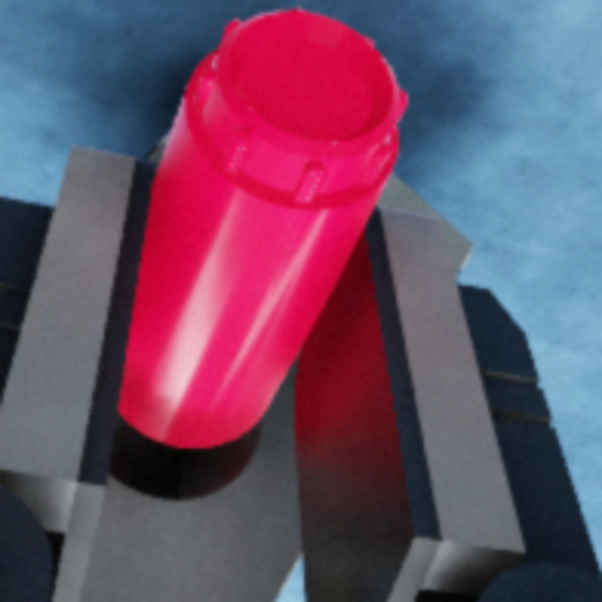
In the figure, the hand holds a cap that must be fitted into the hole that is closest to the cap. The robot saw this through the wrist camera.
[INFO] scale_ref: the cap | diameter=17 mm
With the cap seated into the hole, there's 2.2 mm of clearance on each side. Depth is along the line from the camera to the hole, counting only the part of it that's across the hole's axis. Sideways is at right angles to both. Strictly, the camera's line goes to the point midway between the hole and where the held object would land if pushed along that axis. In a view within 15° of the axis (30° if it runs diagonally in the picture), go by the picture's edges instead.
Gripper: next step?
Swing the cap's tail end 12.3° toward the bottom of the picture and 7.8° further from the camera, pivoting on its leading end. Shift the cap 2 mm nearer to the camera. Then slide it straight in.
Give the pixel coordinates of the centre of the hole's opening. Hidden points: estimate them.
(166, 390)
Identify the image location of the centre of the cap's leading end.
(187, 368)
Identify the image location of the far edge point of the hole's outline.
(232, 331)
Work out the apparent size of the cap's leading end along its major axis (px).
177
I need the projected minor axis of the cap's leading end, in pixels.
156
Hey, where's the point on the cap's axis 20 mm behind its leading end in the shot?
(234, 257)
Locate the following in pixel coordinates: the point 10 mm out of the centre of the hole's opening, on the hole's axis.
(212, 348)
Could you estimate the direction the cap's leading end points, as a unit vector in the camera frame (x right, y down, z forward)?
[-0.26, 0.60, 0.76]
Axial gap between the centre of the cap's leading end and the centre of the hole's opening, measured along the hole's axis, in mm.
3 mm
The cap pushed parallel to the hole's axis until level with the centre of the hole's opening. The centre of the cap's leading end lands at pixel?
(176, 378)
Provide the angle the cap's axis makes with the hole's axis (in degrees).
14.5
